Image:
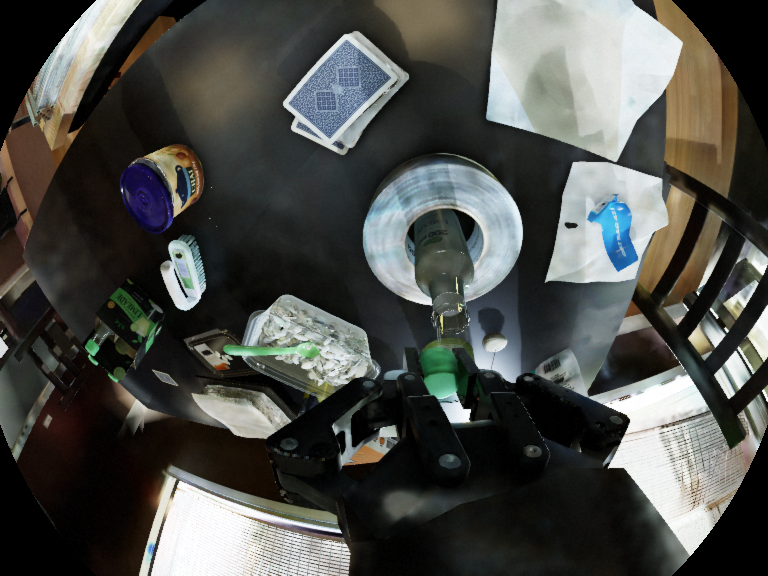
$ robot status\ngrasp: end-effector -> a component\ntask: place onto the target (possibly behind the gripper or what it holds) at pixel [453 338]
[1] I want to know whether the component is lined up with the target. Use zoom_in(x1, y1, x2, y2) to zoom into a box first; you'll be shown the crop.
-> zoom_in(380, 300, 510, 430)
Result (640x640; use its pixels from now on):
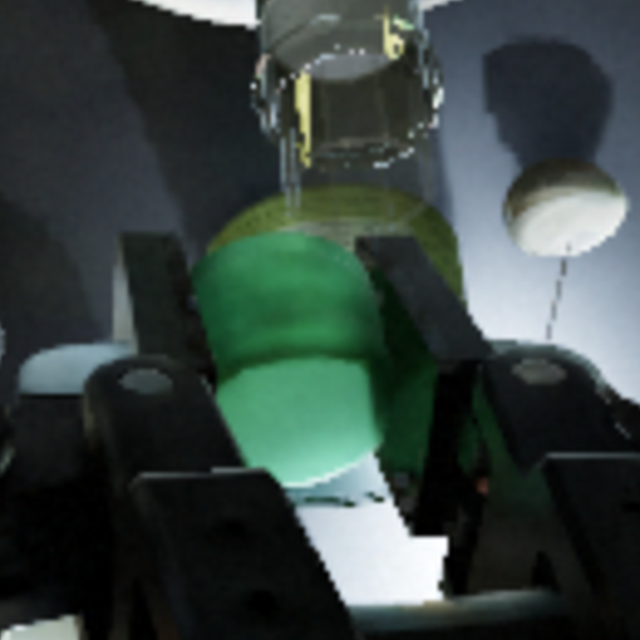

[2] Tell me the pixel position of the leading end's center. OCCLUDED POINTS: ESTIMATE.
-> (269, 308)

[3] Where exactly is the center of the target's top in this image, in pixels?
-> (360, 189)

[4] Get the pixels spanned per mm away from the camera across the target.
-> 5.2

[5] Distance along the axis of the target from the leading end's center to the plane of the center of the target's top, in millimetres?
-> 14.9 mm

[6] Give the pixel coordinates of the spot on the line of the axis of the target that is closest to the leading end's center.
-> (370, 284)

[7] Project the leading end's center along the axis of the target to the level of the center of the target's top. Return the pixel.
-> (265, 214)

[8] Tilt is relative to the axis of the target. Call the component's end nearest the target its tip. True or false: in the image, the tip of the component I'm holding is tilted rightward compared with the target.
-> False

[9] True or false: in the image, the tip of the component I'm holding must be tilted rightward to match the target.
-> True

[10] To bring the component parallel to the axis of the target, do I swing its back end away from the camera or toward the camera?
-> Away

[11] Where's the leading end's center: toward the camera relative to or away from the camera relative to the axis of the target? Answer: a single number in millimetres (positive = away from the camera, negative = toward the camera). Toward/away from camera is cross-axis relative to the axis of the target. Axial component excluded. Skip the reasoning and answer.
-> 3.1

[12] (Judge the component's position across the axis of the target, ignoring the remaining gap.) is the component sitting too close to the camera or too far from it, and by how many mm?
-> too far from the camera, 3.1 mm
